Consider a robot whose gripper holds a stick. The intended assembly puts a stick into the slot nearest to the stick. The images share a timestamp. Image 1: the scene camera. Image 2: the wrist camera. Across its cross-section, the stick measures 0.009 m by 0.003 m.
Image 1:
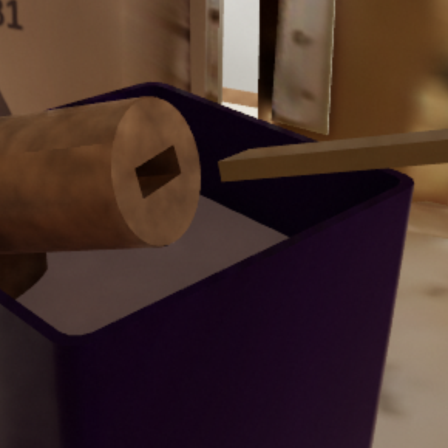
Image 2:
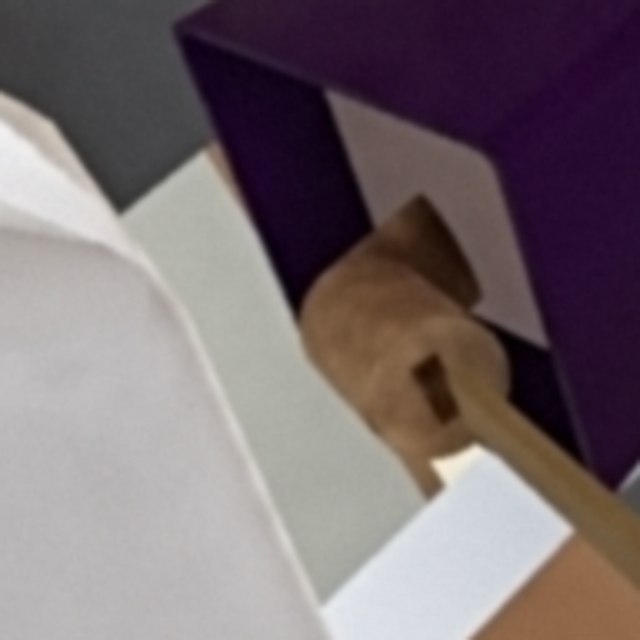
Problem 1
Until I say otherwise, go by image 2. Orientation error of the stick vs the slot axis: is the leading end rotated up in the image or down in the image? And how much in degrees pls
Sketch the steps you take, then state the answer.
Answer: Leading end at (465, 397)
30 mm back along its center line: (553, 477)
If it were straight, that would be at (553, 473)
The difference has a component of 3.5 px down in the image
At about 7.31 px/mm, that's 3.5 / 7.31 = 0.5 mm
Its rear end leans asin(0.5 / 30) = 1° that way, so its leading end points up in the image
So: Up, 1 degree
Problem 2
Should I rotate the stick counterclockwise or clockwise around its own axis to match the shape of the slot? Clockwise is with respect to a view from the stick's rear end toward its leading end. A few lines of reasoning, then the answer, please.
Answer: Across its leading end, its midline runs from (456, 401) to (475, 392)
Matched to the slot, that would run from (457, 403) to (474, 391)
So it's rolled about 8° clockwise
So: Counterclockwise
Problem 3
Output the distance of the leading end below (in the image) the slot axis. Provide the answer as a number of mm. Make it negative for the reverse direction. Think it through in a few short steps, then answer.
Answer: Leading end at (465, 397), slot at (439, 389)
Gap along the axis ≈ 12.0 mm
Pushed straight in, it lands at (436, 370)
Its miss has a component of 18.8 px up in the image
Scale that way ≈ 6.39 px/mm
Offset = 18.8 / 6.39 = 2.9 mm
So: -2.9
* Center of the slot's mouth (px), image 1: (158, 171)
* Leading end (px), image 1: (235, 165)
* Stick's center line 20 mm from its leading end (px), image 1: (357, 153)
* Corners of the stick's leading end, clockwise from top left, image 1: (217, 161), (249, 148), (252, 168), (221, 181)
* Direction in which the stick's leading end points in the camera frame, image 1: [-0.85, 0.10, 0.51]
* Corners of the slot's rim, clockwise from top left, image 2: (408, 369), (435, 351), (468, 408), (442, 426)
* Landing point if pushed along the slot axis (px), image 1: (170, 171)
